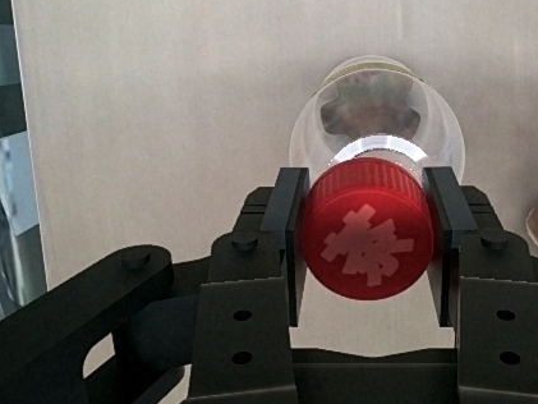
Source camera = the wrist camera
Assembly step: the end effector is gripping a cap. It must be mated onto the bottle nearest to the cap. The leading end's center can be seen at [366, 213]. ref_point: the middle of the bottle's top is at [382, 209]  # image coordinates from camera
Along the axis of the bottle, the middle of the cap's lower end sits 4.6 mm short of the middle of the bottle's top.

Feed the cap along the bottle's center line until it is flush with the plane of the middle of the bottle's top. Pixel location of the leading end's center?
[366, 208]
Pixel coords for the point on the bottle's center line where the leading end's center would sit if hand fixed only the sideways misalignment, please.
[383, 214]
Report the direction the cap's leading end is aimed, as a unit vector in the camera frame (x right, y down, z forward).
[0.01, -0.37, 0.93]
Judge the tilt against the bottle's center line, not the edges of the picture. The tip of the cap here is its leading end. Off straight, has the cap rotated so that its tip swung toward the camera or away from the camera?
Toward the camera
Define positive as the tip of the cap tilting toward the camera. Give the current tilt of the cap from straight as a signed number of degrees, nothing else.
11
